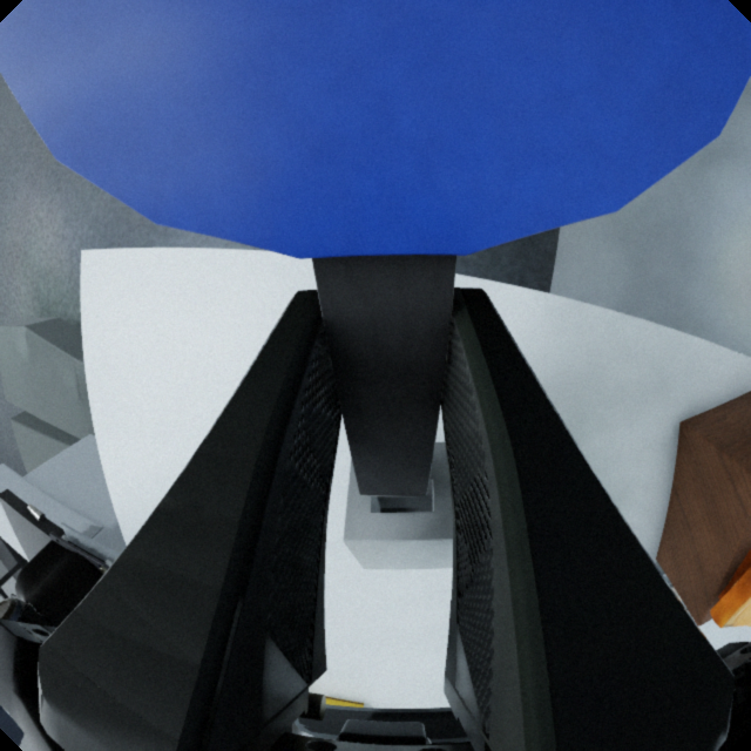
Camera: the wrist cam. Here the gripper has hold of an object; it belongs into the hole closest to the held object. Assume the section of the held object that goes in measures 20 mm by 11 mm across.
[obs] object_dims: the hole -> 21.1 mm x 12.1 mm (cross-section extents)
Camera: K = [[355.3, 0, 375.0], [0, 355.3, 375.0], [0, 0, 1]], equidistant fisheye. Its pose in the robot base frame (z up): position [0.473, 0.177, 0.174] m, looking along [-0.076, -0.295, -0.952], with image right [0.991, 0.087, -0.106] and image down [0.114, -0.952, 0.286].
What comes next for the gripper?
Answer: Tilt the object's rear end 4 degrees to the left, pivoting on its leading end. Move the object 2.3 mm to the right. Then push it straight in.
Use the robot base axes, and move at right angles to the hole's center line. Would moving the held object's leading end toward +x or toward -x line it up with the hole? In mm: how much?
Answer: +x, 2.2 mm
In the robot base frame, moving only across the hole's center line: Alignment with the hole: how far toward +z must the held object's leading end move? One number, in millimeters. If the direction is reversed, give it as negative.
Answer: -0.4
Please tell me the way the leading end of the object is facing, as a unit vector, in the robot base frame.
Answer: [0.08, -0.86, -0.50]
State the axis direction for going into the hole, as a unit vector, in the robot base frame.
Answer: [0.15, -0.85, -0.50]
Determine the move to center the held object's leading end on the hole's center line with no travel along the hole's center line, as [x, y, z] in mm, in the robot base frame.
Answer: [2.2, 0.6, -0.4]
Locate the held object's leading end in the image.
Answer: (393, 489)
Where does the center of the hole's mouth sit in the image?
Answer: (402, 496)
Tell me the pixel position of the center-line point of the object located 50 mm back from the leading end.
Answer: (390, 387)
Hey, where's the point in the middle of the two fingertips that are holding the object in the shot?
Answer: (389, 331)
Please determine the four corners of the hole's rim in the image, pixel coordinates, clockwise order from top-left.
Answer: (372, 480), (433, 479), (434, 511), (370, 512)
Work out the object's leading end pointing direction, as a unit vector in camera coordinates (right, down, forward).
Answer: [0.06, 0.68, 0.73]
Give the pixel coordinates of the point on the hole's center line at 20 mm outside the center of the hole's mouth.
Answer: (397, 468)
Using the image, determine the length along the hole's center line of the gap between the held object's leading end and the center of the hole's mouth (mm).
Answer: 6.0 mm
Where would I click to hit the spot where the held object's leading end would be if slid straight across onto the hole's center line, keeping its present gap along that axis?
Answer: (401, 488)
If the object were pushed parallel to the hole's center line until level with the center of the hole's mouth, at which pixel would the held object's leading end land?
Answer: (395, 497)
